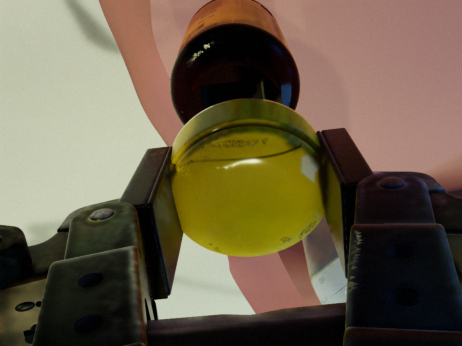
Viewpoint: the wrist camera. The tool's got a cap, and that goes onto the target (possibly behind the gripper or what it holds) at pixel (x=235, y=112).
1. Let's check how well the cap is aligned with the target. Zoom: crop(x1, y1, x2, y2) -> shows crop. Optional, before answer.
crop(100, 70, 340, 310)
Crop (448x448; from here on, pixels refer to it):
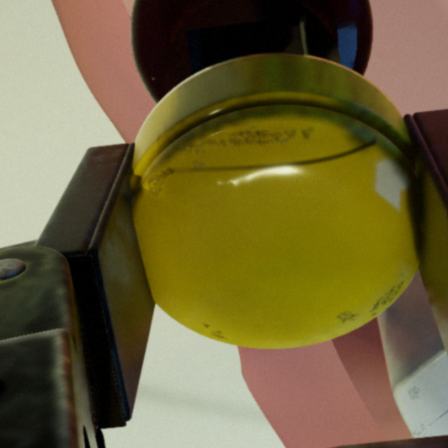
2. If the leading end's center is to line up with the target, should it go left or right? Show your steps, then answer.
Leading end at [272, 179], target at [253, 79]
Gap along the axis ≈ 41.2 mm
Pushed straight on, it lands at [265, 81]
Its miss has a component of 12.4 px right
Scale that way ≈ 5.63 px/mm
Offset = 12.4 / 5.63 = 2.2 mm
Answer: Left
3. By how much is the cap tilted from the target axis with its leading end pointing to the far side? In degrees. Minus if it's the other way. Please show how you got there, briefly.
If it were straight, the cap would be seen about 25° from end-on
It's seen about 36° from end-on
Its back end leans 36 - 25 = 11° to the far side, so its leading end points to the near side
Answer: -11
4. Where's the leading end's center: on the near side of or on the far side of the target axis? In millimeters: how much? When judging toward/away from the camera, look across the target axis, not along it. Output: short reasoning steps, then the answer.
Leading end at [272, 179], target at [253, 79]
Gap along the axis ≈ 41.2 mm
Pushed straight on, it lands at [265, 81]
Its miss has a component of 2.1 px to the far side
Scale that way ≈ 5.33 px/mm
Offset = 2.1 / 5.33 = 0.4 mm
Answer: 0.4 mm to the far side
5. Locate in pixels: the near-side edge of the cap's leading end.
[267, 52]
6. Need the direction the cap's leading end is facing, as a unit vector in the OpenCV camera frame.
[-0.04, -0.59, 0.80]
